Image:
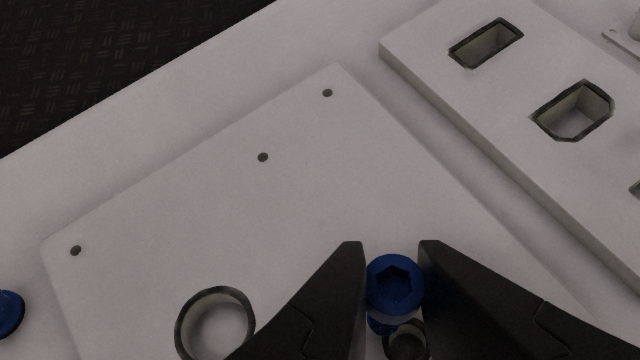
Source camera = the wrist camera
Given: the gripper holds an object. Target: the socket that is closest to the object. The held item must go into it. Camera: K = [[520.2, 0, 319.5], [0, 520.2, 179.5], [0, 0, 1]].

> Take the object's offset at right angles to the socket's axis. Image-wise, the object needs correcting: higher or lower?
Lower
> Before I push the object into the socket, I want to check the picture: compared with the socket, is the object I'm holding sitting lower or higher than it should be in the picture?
higher
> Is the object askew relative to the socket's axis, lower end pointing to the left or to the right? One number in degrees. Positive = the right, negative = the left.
-6.5
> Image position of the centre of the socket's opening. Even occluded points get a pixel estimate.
(407, 342)
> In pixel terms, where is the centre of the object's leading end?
(383, 319)
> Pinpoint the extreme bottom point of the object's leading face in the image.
(384, 336)
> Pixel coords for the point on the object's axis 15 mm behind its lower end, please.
(388, 301)
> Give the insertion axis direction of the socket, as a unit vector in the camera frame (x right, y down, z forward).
[0.14, 0.50, 0.86]
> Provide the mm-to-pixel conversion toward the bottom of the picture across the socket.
4.2
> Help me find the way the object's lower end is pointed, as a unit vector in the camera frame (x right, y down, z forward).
[0.03, 0.49, 0.87]
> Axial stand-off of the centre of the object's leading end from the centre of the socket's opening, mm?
Hard to tell from nearly end-on: probably 0 to 9 mm. A look from the side would help.
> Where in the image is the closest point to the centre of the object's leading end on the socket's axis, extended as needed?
(407, 340)
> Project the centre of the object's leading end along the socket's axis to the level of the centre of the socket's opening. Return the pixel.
(383, 321)
